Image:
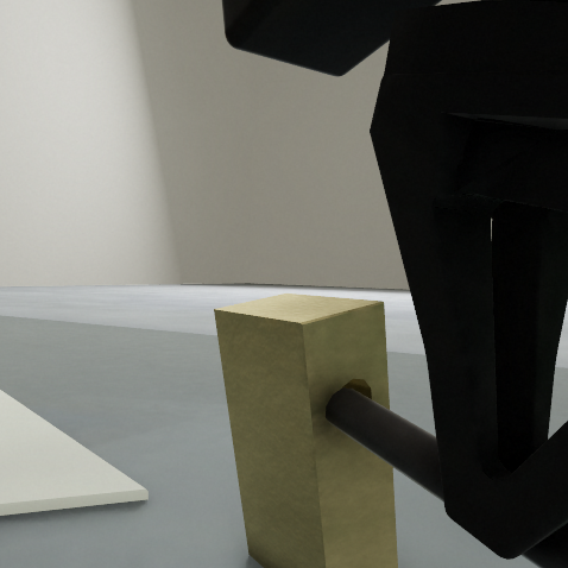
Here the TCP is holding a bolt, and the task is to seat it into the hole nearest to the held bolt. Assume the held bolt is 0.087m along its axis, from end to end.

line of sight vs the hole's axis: 46°
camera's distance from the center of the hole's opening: 14.6 cm

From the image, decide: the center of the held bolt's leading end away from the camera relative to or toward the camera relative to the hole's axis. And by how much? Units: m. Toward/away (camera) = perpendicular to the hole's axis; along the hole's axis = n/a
0.006 m toward

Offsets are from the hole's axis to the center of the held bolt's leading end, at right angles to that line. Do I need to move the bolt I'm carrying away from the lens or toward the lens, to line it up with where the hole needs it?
I need to move it away from the lens.
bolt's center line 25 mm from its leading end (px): (413, 452)

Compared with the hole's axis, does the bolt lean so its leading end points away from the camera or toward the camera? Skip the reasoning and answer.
toward
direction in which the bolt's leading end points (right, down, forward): [-0.52, -0.36, 0.78]

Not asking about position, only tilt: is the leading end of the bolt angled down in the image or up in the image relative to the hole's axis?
up
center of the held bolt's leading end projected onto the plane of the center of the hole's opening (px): (337, 405)
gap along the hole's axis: 0.001 m
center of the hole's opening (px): (354, 401)
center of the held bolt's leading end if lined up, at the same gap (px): (358, 402)
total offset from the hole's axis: 0.006 m
